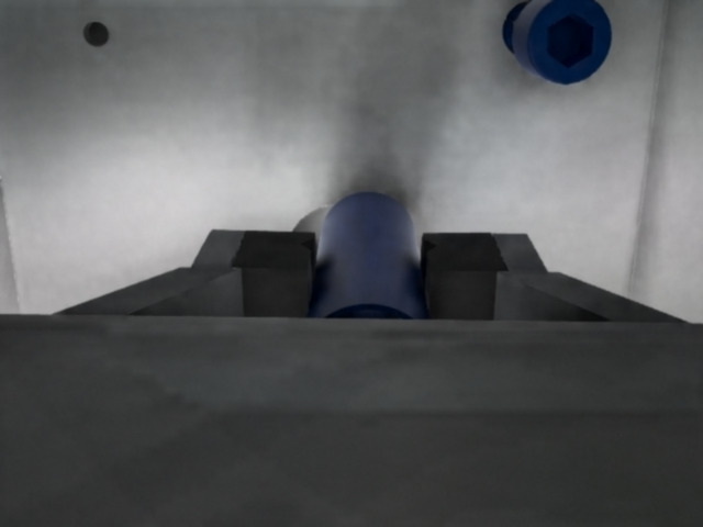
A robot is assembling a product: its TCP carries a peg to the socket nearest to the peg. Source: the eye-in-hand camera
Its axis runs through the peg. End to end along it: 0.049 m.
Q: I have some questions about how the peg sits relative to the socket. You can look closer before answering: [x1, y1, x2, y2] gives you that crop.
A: [260, 80, 510, 330]
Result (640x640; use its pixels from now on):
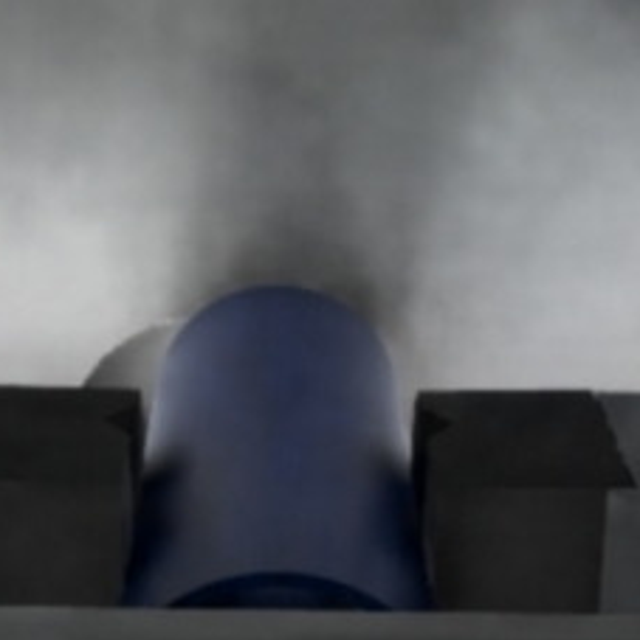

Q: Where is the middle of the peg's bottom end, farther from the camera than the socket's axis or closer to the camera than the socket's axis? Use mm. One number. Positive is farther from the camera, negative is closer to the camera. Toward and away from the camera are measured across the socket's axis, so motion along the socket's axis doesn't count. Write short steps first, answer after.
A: Leading end at (276,399), socket at (194,441)
Gap along the axis ≈ 3.8 mm
Pushed straight in, it lands at (269,383)
Its miss has a component of 29.5 px closer to the camera
Scale that way ≈ 13.75 px/mm
Offset = 29.5 / 13.75 = 2.1 mm
So: -2.1

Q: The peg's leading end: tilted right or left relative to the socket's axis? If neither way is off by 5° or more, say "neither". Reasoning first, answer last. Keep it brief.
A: Leading end at (276,399)
30 mm back along its center line: (276,575)
If it were straight, that would be at (350,571)
The difference has a component of 70.8 px left
At about 18.8 px/mm, that's 70.8 / 18.8 = 3.8 mm
Its rear end leans asin(3.8 / 30) = 7° that way, so its leading end points right
So: Right
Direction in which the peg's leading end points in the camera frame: [0.02, -0.34, 0.94]
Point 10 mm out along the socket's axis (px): (209,491)
